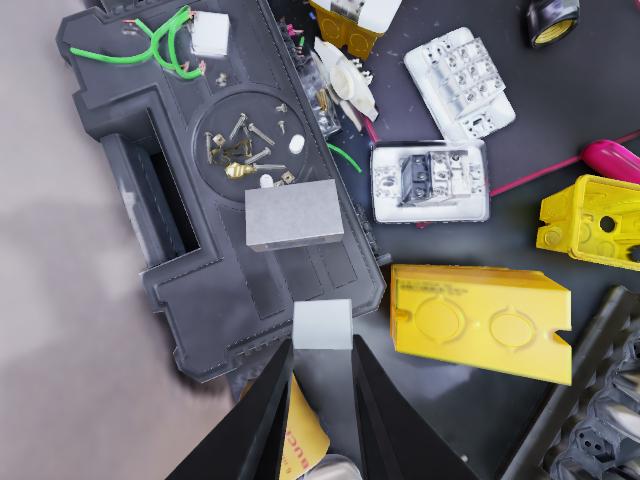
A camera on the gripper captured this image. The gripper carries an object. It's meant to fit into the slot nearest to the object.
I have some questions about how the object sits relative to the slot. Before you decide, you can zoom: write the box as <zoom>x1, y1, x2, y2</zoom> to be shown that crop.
<zoom>200, 160, 420, 380</zoom>
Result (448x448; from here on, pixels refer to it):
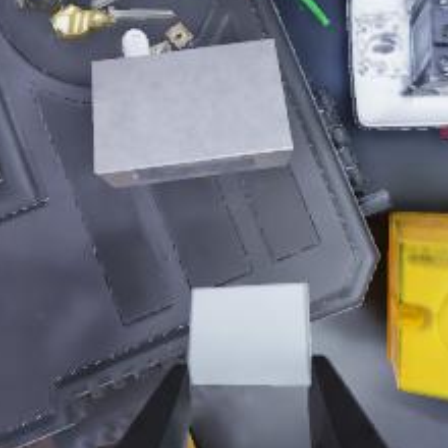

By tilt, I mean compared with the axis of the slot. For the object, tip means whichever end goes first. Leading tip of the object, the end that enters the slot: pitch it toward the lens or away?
Toward the lens

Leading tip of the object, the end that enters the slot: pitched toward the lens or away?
Away

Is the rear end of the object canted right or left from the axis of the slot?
Left

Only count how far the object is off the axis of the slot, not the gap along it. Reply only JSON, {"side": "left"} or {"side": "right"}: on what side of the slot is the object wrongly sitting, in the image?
{"side": "right"}

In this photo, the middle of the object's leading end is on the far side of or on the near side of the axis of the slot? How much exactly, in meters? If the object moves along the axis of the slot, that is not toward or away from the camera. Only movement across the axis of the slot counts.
Near side, 0.003 m

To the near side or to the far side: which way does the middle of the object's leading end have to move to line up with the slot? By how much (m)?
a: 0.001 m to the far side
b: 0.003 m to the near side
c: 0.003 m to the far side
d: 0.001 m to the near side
c

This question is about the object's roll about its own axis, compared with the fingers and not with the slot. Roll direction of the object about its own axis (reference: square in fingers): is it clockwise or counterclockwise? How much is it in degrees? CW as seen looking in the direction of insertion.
Counterclockwise, 17°

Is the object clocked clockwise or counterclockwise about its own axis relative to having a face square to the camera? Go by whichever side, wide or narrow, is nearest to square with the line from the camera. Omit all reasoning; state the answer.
Counterclockwise

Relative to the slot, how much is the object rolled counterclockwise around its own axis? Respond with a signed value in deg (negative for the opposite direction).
16

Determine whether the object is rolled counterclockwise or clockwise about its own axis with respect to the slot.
Counterclockwise

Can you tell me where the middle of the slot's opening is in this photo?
(195, 169)

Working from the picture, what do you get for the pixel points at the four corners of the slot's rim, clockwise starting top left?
(131, 174), (255, 157), (255, 165), (137, 181)

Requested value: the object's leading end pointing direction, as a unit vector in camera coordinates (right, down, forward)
[0.01, -0.90, 0.44]

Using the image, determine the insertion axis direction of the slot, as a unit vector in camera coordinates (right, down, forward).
[-0.13, -0.94, 0.30]

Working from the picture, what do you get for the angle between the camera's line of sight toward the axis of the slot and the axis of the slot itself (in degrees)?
73°

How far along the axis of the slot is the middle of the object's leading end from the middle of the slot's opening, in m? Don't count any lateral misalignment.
0.031 m

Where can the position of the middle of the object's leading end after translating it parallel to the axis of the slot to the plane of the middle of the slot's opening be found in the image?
(232, 162)
